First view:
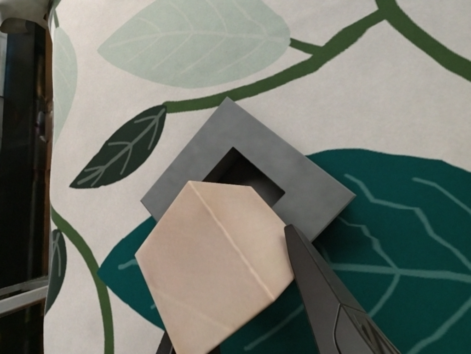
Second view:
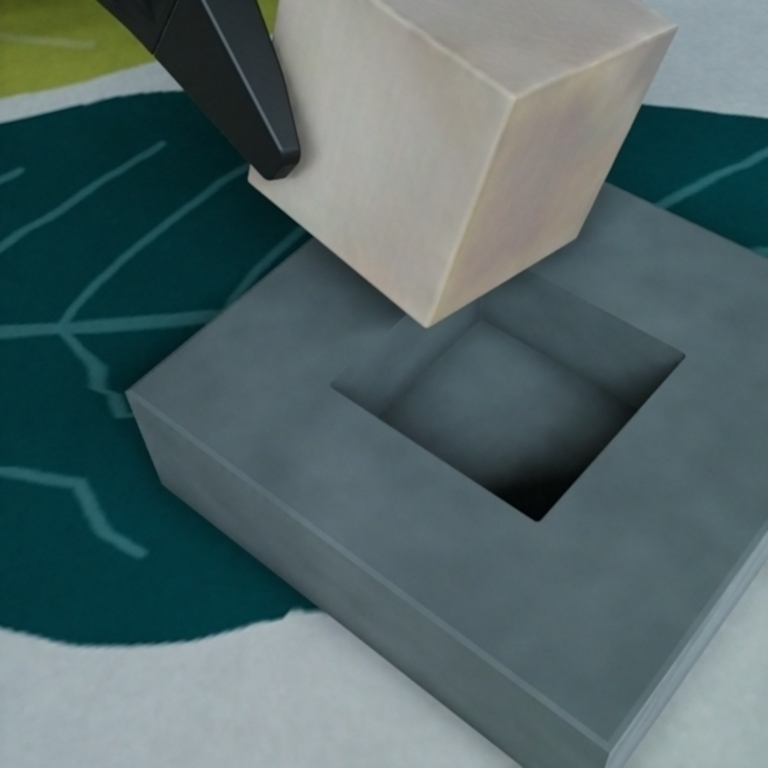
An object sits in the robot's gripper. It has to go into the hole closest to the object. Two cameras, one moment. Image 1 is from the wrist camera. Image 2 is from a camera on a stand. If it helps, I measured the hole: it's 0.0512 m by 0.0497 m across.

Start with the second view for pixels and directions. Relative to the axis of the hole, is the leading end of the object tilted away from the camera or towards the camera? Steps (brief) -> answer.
If it were straight, the object would be seen about 47° from end-on
It's seen about 53° from end-on
Its tail end leans 53 - 47 = 6° away from the camera, so its leading end points towards the camera
So: towards
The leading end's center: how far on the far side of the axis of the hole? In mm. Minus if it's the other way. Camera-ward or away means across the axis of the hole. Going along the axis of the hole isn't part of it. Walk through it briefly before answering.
The second view: leading end at [416, 211], hole at [507, 370]
The first view: leading end at [251, 244], hole at [234, 194]
Let g be the gap along the axis, d the offset away from the second view's camera, and s the offset to the right in the second view
s ≈ -18.6 mm
In the second view it looks 31.2 mm out along the axis: 0.63 g + 0.78 d + 0.06 s = 31.2
In the first view it looks 26.8 mm across the axis (down is positive): 0.99 d + 0.12 s = 26.8
Solving: g = 15.0 mm, d = 29.3 mm
So: 29.3
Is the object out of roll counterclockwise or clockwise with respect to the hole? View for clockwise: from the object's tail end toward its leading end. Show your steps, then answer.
Across its leading end, its midline runs from [331, 145] to [507, 282]
Matched to the hole, that would run from [327, 147] to [511, 280]
So it's rolled about 3° clockwise
So: clockwise
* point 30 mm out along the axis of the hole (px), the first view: [218, 190]
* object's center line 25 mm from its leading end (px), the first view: [226, 255]
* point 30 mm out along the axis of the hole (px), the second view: [514, 262]
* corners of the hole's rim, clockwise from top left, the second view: [328, 385], [480, 244], [687, 354], [541, 525]
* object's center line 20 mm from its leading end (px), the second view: [442, 130]
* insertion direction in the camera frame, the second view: [0.05, 0.62, 0.79]
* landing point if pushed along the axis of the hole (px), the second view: [418, 264]
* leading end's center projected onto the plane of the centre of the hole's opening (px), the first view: [256, 240]
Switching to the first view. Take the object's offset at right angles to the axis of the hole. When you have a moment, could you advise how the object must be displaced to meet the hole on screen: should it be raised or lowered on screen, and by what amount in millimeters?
Raised, 30.9 mm
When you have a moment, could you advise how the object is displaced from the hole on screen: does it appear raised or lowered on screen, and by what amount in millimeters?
Lowered, 30.9 mm
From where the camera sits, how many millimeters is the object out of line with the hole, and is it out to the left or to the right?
15.4 mm, to the right
